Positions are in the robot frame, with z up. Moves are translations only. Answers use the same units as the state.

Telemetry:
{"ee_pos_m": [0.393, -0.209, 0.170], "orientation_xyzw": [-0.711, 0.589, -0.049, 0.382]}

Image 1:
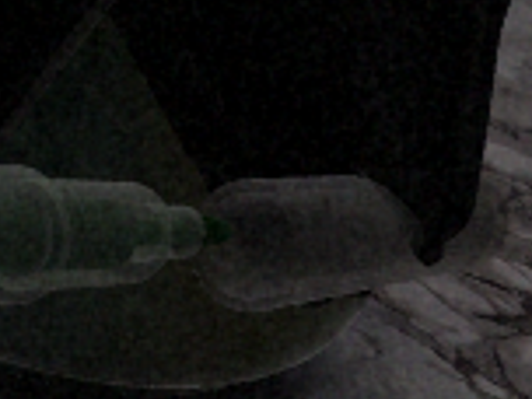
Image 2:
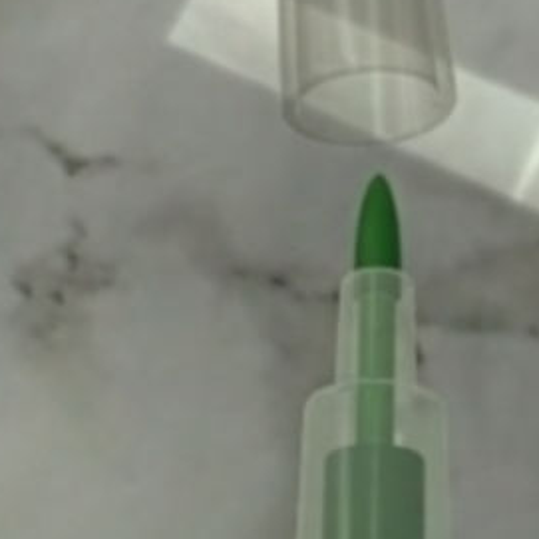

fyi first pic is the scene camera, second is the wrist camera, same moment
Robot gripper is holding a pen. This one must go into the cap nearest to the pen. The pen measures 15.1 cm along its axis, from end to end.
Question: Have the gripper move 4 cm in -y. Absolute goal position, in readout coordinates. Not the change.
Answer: [0.393, -0.249, 0.170]
